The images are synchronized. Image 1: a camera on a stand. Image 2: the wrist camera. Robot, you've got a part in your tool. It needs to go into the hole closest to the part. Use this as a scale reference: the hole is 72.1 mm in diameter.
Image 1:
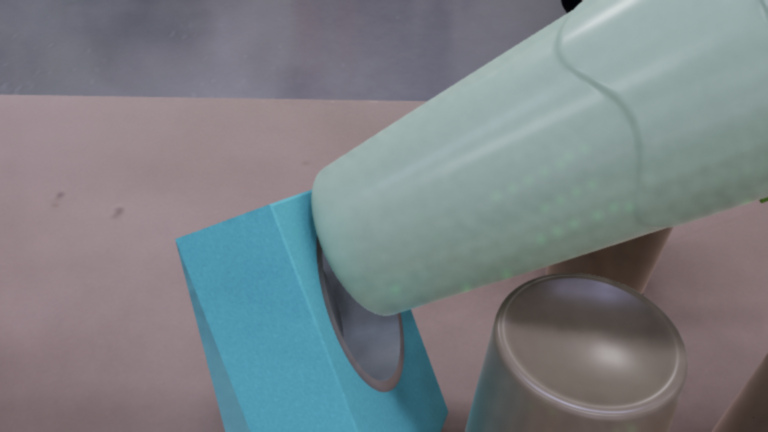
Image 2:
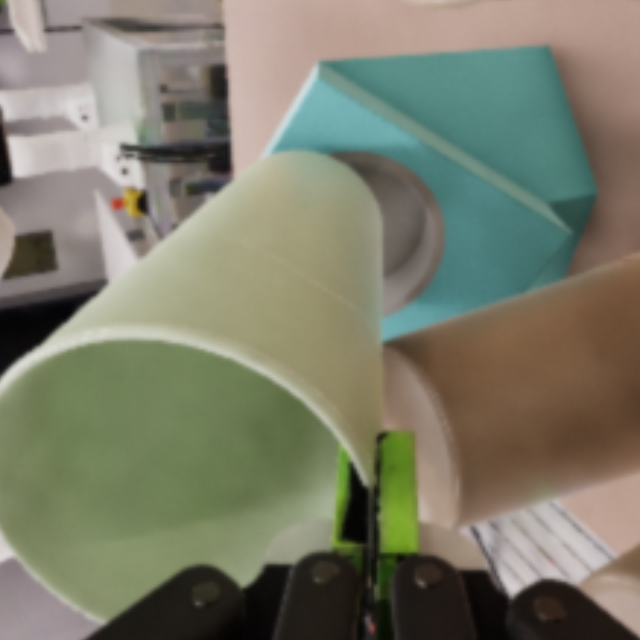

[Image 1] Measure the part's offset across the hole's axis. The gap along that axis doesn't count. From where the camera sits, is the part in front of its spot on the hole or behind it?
in front
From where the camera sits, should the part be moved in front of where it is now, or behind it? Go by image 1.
behind
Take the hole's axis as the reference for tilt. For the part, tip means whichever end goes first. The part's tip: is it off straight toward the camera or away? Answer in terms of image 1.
Away, by 6°.
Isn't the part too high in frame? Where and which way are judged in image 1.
Yes
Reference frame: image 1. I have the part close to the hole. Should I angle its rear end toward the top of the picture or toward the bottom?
Bottom
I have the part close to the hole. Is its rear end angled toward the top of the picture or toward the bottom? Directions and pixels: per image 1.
Top
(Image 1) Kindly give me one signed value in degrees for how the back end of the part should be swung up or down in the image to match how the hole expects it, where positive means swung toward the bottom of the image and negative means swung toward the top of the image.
+5°
